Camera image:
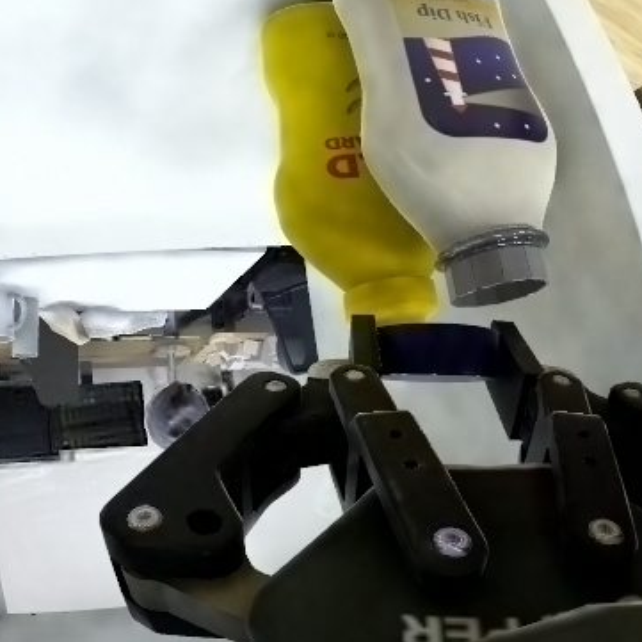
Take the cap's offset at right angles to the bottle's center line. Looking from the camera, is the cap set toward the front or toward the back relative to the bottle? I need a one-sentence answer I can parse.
It is set toward the front.
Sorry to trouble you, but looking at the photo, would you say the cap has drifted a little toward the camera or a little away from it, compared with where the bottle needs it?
toward
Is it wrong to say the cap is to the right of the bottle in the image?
Yes
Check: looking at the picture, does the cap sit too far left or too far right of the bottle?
Too far left
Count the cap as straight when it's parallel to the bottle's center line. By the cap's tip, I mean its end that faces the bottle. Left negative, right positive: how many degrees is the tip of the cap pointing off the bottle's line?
12°
